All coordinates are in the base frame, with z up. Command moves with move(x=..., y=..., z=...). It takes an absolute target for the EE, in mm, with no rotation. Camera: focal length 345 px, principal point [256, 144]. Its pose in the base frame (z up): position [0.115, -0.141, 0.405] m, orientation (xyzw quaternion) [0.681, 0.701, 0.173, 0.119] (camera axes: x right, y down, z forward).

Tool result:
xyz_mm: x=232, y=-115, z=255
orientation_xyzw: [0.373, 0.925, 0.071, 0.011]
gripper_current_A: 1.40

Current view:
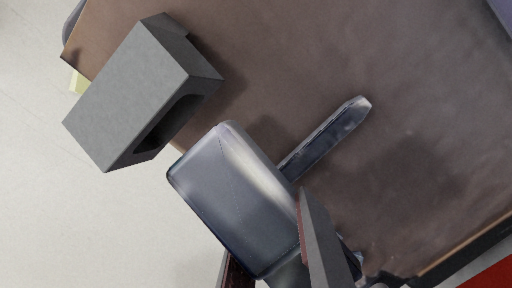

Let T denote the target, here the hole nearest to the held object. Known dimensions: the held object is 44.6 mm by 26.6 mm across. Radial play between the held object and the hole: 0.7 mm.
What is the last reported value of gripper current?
1.40 A
